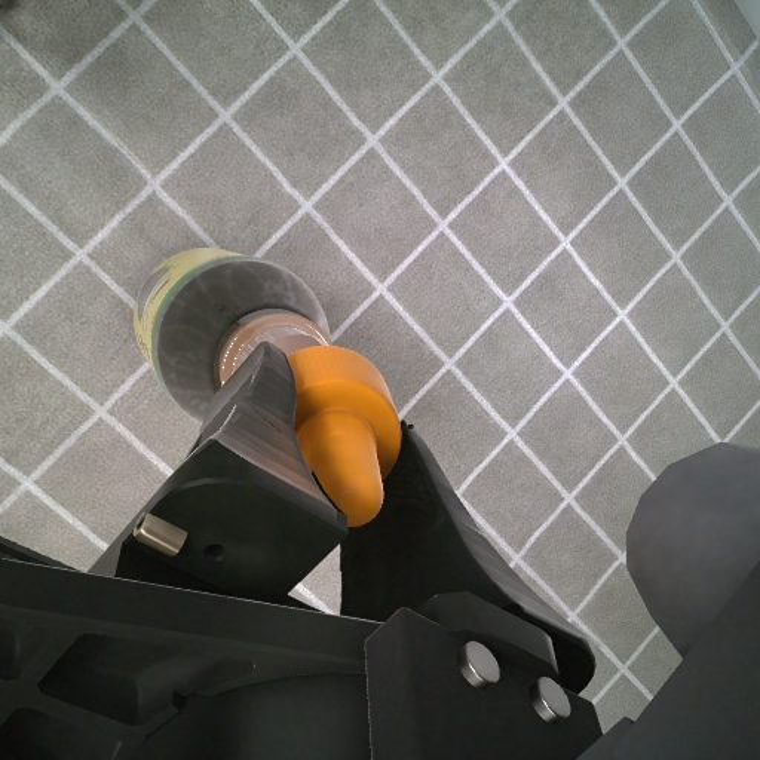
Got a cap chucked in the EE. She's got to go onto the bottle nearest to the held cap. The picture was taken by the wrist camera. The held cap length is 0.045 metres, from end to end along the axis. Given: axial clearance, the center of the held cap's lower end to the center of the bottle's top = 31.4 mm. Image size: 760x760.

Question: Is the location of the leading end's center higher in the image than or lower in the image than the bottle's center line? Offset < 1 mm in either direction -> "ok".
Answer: Lower
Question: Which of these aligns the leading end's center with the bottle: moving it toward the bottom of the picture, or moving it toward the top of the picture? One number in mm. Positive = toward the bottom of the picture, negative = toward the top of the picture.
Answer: -2
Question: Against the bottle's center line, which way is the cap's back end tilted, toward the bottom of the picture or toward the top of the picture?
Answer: Down
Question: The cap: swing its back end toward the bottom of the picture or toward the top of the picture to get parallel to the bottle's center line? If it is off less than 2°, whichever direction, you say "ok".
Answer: Up
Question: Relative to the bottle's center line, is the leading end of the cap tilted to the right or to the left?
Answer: Right
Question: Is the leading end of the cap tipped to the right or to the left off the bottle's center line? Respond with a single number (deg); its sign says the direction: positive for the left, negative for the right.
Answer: -7
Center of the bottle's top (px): [284, 375]
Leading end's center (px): [321, 409]
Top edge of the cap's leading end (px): [322, 344]
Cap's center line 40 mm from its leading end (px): [352, 497]
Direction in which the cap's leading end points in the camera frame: [-0.21, -0.38, 0.90]
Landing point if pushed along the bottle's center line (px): [288, 384]
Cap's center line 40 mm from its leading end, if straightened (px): [379, 453]
